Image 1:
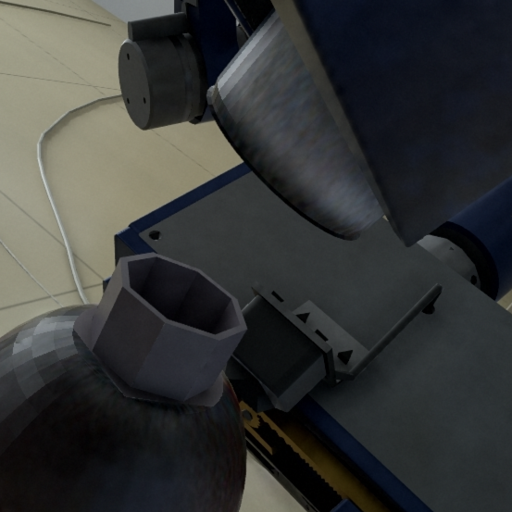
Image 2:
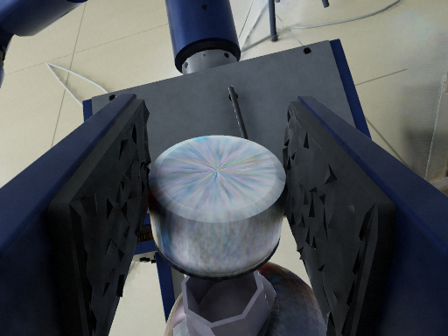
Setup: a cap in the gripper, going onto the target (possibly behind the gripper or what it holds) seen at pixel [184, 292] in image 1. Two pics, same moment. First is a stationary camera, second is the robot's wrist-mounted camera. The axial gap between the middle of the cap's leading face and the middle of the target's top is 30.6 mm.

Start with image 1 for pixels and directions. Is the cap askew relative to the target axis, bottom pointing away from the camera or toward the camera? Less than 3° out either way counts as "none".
Away

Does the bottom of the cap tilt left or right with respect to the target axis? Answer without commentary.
Left

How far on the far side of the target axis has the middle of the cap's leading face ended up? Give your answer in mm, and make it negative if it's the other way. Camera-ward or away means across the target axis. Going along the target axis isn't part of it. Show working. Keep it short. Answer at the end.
Image 1: bottom at (288, 161), target at (184, 292)
Image 2: bottom at (217, 226), target at (220, 285)
Let g be the gap along the axis, d the offset away from image 1's camera, and s the offset to the right in image 1
s ≈ 4.4 mm
In image 1 it looks 25.2 mm out along the axis: 0.9 g + 0.44 d - 0.01 s = 25.2
In image 2 it looks 13.1 mm out along the axis: 0.55 g + 0.82 d + 0.16 s = 13.1
Solving: g = 30.7 mm, d = -5.5 mm
Answer: -5.5
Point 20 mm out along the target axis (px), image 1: (235, 198)
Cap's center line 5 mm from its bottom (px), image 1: (311, 136)
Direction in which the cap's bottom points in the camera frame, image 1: [-0.62, 0.58, 0.54]
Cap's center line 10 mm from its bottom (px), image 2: (216, 197)
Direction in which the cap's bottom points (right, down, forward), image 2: [0.00, 0.78, 0.62]
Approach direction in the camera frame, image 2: [0.23, 0.72, 0.66]
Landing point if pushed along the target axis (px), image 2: (241, 288)
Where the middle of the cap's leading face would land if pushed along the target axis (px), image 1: (199, 315)

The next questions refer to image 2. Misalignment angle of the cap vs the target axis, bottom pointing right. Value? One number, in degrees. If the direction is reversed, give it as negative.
-14

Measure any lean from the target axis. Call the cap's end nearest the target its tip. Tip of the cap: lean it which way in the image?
Right
